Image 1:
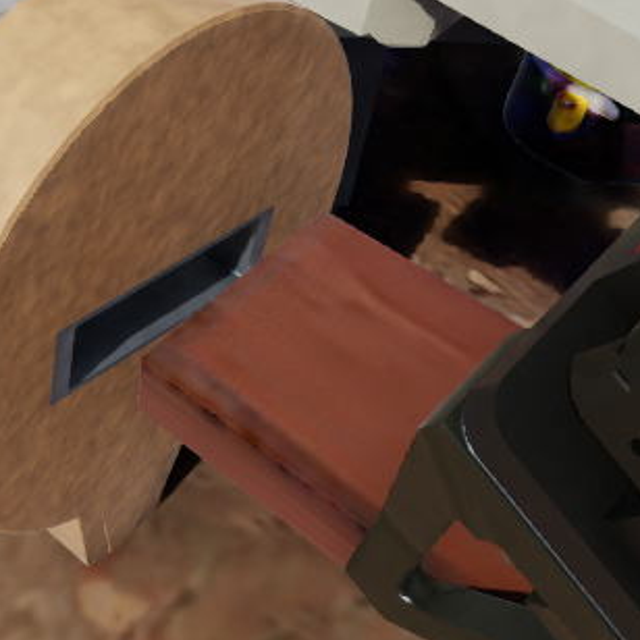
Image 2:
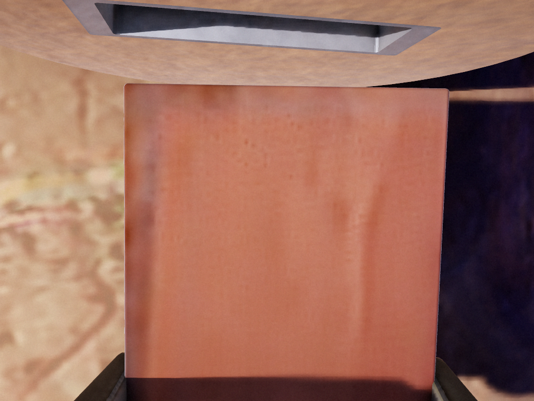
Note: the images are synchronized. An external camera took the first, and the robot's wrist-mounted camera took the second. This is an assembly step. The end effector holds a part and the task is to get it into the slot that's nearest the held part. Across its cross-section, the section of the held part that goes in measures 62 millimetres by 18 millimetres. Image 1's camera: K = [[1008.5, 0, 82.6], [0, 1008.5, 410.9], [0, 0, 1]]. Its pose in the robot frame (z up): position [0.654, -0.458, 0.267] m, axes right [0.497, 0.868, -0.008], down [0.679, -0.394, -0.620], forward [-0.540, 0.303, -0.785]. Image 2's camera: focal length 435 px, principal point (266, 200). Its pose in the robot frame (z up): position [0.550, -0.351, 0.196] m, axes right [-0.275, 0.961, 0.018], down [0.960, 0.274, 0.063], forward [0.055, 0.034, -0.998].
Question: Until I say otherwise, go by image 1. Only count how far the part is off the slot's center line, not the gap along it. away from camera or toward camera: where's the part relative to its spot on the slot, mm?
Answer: away from camera, 1.1 mm

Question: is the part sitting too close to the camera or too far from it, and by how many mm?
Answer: too far from the camera, 1.1 mm

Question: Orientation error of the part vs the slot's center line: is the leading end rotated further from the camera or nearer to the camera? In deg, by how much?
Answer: nearer, 1 degree

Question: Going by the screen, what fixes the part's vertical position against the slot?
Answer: Bring it lower

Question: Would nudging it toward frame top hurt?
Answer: Yes

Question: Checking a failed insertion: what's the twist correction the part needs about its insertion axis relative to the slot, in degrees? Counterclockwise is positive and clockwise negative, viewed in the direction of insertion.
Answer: -10°

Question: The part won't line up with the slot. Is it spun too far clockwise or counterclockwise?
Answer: It's spun 10° too far counterclockwise.
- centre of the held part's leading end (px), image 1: (232, 306)
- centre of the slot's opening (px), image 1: (168, 300)
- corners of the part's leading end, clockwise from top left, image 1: (138, 357), (323, 207), (311, 263), (137, 409)
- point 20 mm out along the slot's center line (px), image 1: (234, 346)
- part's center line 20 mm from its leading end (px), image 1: (303, 354)
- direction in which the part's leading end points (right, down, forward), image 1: [-0.70, -0.56, 0.43]
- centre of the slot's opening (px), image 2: (256, 31)
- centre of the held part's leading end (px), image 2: (284, 93)
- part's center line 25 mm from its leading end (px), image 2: (281, 212)
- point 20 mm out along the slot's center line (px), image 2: (254, 125)
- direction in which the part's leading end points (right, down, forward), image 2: [0.02, -1.00, -0.07]
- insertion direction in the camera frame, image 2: [0.02, -1.00, -0.06]
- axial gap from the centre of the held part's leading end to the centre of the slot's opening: 13.6 mm
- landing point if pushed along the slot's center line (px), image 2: (286, 26)
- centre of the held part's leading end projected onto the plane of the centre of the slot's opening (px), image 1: (187, 276)

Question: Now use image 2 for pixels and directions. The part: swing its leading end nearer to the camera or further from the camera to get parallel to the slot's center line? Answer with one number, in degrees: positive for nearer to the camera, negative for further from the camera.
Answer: -1
